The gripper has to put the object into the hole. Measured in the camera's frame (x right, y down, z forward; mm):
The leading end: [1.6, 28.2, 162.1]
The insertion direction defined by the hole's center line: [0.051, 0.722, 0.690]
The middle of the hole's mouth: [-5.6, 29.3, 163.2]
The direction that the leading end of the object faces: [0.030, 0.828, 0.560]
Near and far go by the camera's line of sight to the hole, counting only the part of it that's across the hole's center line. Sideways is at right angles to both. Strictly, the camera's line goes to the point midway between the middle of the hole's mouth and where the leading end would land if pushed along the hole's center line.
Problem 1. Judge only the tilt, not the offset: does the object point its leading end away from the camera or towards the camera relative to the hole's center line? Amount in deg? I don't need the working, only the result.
10° towards

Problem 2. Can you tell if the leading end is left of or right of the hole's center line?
right

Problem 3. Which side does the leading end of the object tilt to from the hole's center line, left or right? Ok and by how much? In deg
2° left

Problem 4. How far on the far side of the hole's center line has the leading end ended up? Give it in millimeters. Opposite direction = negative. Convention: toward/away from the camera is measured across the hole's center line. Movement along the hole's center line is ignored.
-0.7
